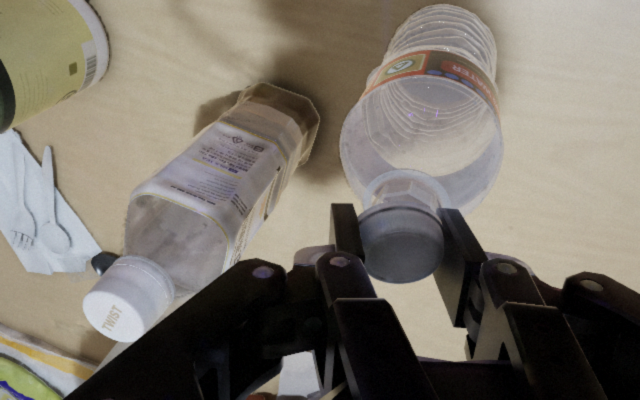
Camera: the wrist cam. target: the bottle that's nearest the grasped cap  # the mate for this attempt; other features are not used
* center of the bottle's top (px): (403, 220)
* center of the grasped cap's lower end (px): (395, 233)
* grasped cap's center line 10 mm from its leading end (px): (399, 255)
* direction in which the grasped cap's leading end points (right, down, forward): [0.01, -0.63, 0.78]
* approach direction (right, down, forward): [0.27, -0.52, 0.81]
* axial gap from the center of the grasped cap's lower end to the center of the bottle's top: 10.5 mm
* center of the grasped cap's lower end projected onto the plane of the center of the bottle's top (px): (400, 215)

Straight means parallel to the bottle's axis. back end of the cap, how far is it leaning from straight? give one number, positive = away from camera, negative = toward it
+5°

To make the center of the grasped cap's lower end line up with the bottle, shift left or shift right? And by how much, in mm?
right, 1.5 mm

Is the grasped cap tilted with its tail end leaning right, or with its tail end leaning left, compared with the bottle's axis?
right

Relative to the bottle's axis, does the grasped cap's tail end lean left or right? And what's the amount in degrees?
right, 15°

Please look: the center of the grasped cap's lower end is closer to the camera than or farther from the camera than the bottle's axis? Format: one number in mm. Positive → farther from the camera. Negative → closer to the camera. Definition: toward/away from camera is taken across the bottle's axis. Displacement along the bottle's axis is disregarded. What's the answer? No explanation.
-1.8
